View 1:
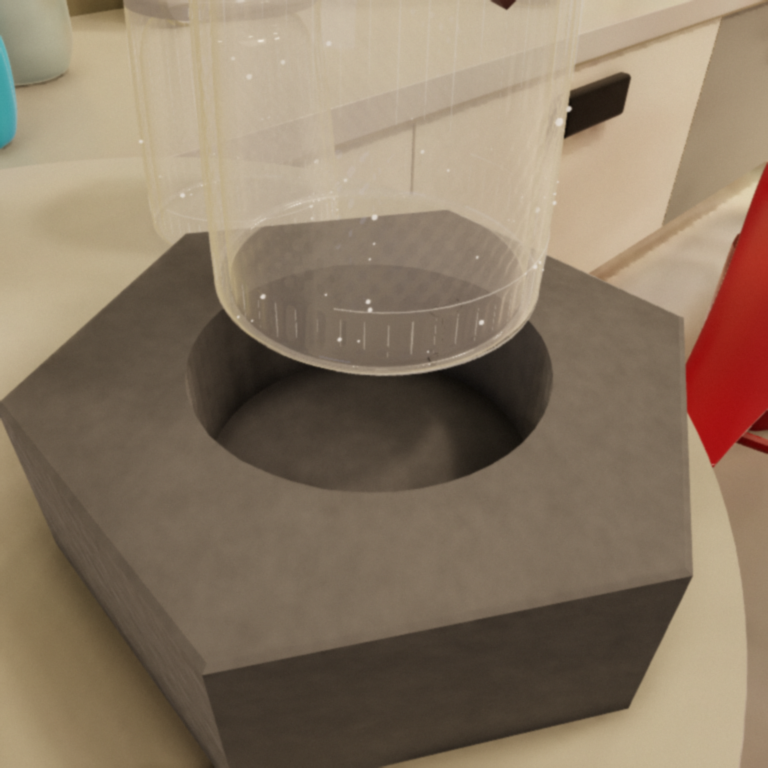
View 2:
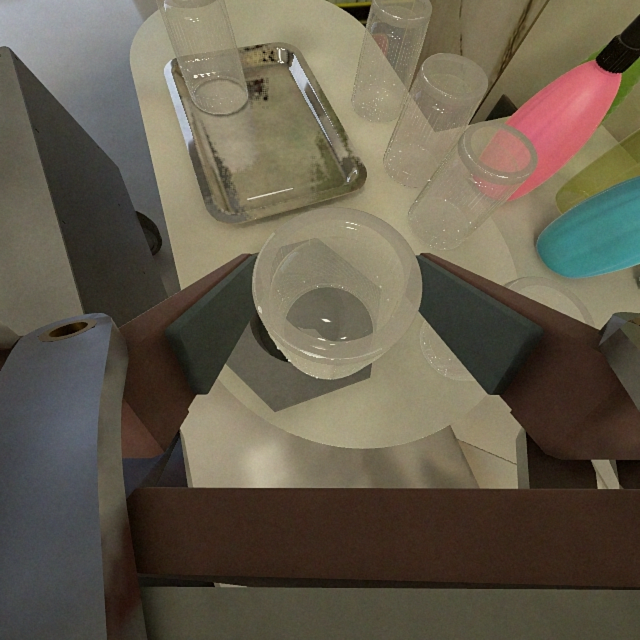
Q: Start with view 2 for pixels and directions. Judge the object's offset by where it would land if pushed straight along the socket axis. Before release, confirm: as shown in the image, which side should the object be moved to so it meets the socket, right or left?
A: Left
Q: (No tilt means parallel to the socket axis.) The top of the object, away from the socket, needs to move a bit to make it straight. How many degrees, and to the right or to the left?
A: 3° to the right
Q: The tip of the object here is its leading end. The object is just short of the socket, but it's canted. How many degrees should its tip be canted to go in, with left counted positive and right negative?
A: +3°
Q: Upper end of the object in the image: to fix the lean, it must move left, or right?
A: right
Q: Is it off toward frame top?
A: No
